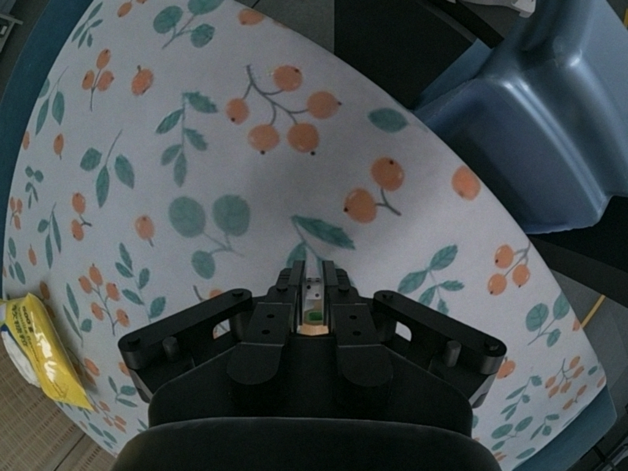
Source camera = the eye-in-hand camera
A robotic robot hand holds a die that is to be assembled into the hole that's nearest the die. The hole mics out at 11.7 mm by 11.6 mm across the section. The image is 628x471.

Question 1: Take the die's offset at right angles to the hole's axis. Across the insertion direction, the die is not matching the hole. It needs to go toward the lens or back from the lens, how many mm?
Back from the lens, 5 mm.
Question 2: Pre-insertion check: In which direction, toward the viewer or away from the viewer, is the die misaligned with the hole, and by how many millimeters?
Toward the viewer, 5 mm
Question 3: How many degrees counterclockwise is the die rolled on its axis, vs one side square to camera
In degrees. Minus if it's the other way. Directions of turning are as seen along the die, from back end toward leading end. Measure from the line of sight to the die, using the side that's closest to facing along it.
-2
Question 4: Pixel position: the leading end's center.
(313, 296)
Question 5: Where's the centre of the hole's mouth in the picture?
(317, 316)
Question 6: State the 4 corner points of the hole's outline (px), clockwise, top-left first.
(309, 312), (327, 311), (326, 320), (307, 320)
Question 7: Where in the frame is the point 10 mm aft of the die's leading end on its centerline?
(313, 281)
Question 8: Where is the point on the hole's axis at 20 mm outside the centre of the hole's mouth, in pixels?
(315, 287)
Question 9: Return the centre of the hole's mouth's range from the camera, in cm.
17.6 cm
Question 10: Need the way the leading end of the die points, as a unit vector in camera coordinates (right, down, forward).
[-0.01, 0.99, 0.13]
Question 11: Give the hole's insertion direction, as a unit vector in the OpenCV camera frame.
[0.07, 0.98, 0.19]
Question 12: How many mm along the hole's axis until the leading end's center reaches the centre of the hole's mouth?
16 mm
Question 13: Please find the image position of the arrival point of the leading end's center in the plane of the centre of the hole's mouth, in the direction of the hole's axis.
(315, 319)
